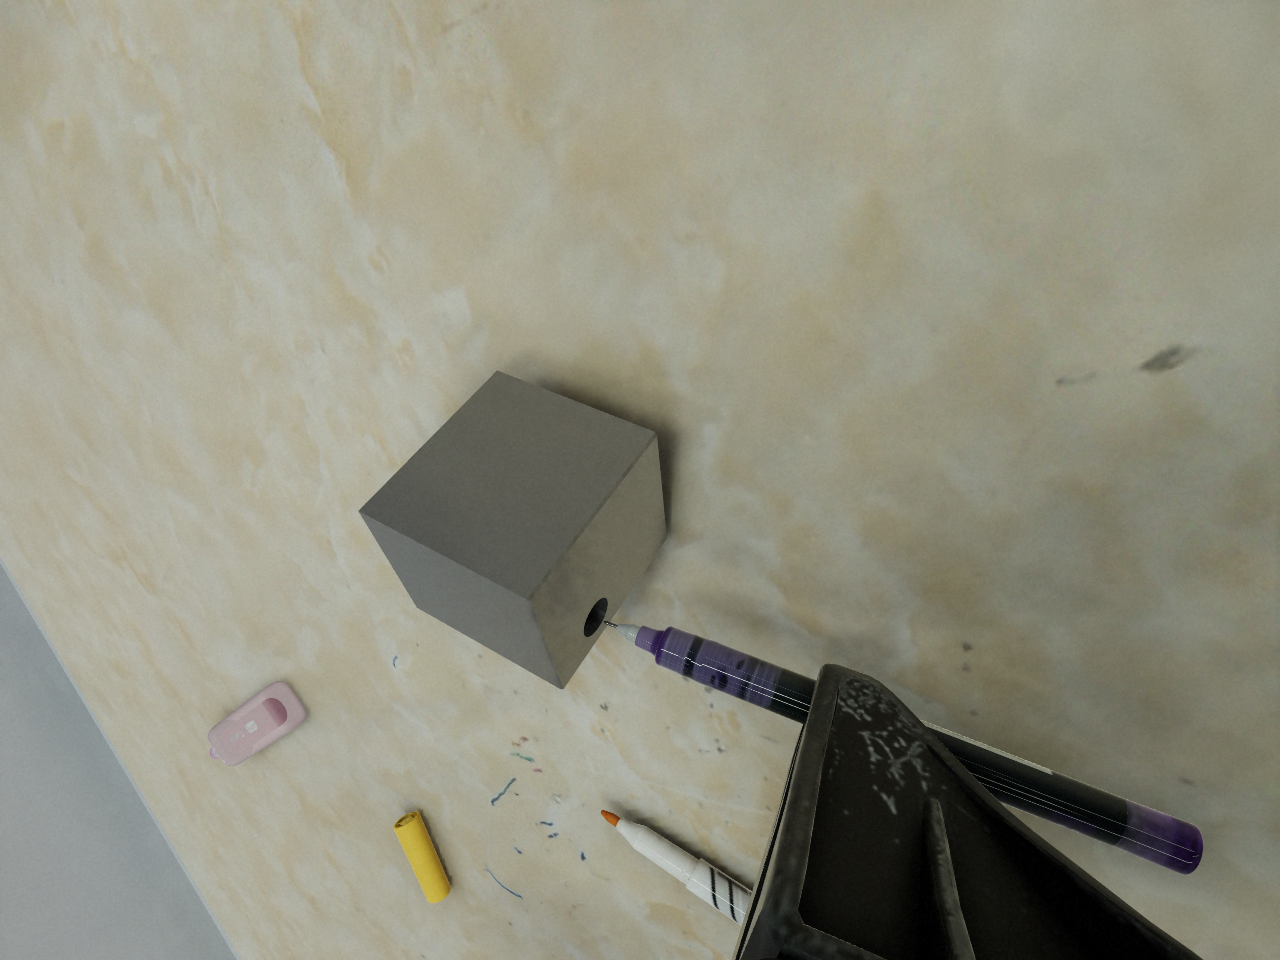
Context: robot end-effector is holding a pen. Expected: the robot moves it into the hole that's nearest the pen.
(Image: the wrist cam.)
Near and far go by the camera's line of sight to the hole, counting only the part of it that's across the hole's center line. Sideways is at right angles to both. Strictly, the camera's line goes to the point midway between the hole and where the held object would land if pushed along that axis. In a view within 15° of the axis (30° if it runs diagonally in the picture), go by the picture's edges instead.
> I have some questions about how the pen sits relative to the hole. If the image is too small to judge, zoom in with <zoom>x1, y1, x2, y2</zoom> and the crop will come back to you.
<zoom>540, 540, 760, 760</zoom>
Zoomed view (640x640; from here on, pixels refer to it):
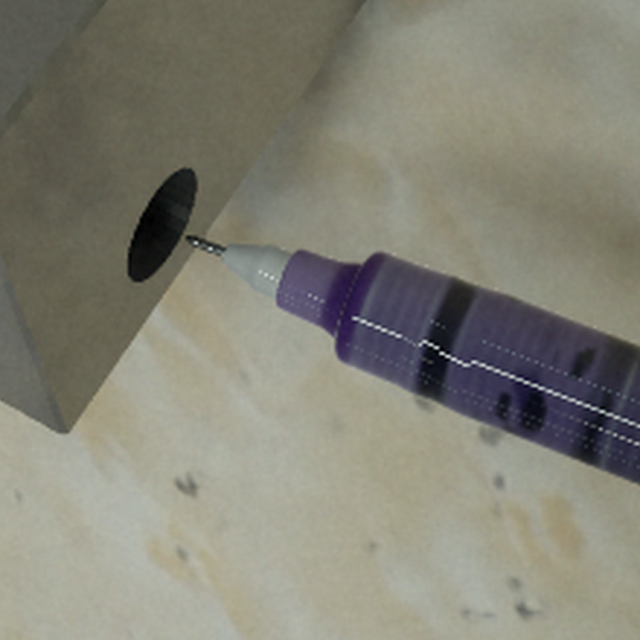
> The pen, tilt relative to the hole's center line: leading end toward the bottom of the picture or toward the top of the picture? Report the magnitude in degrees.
Down, 5.7°
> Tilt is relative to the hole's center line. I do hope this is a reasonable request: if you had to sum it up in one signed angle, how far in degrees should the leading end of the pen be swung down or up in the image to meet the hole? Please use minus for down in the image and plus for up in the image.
+5.7°
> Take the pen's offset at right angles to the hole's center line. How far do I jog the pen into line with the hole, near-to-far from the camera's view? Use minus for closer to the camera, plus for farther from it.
+8.4 mm
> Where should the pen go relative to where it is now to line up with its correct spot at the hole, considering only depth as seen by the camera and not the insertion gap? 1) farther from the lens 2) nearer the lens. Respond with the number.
1
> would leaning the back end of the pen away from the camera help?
no
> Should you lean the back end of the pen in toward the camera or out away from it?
toward
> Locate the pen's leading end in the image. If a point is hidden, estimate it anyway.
[186, 237]
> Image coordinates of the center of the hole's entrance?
[162, 224]
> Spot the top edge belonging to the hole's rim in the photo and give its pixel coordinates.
[191, 168]
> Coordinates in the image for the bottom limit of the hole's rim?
[133, 281]
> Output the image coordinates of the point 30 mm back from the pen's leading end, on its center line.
[540, 375]
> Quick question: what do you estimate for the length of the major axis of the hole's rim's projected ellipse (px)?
126 px
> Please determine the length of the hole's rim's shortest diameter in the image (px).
45 px
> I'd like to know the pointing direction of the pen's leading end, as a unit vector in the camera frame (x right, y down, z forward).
[-0.92, -0.30, 0.26]
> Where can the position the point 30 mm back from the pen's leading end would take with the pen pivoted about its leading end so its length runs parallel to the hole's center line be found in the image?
[519, 409]
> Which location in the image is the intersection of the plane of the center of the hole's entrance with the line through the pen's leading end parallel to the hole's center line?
[129, 208]
